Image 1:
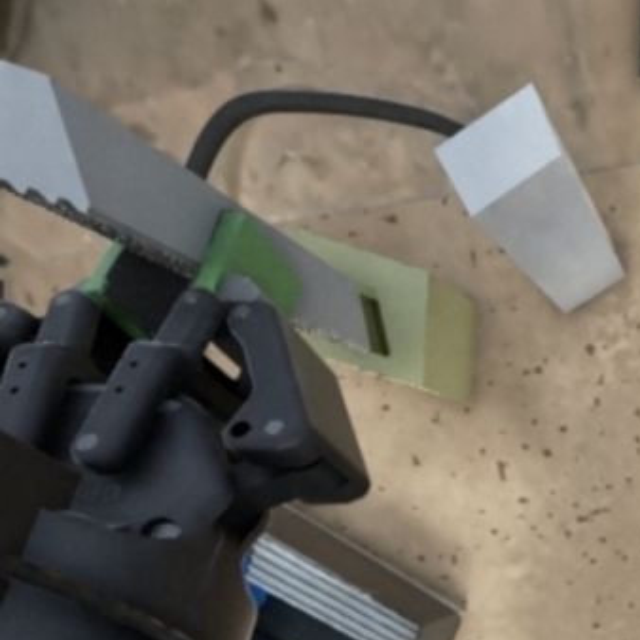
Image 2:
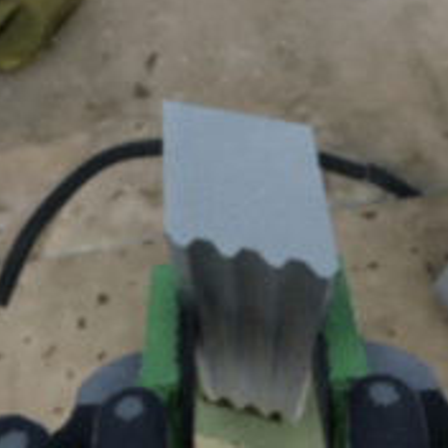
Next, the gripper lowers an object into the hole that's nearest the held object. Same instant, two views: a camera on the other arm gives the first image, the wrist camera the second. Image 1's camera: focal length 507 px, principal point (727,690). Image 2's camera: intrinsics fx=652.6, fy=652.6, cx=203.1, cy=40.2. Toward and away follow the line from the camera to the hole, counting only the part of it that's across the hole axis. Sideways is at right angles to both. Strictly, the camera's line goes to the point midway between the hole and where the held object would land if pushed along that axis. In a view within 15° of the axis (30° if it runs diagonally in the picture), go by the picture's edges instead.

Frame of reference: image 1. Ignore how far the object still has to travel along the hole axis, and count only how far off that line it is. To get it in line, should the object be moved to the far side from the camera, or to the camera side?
To the far side from the camera, 4.6 mm.
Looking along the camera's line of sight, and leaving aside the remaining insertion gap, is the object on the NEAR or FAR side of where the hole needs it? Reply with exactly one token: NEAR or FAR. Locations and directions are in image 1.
NEAR
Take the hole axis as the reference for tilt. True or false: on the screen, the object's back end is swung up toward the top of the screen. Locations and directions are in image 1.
True
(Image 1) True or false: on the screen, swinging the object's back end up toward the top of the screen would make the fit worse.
True
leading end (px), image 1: (332,309)
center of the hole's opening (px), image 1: (353,314)
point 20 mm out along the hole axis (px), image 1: (322,300)
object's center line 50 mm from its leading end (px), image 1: (231,252)
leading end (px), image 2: (246,359)
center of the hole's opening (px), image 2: (235,360)
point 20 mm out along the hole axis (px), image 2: (233,347)
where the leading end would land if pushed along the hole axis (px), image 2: (247,371)
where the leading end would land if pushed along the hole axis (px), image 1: (361,322)
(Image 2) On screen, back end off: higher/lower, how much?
Higher, 4.2°
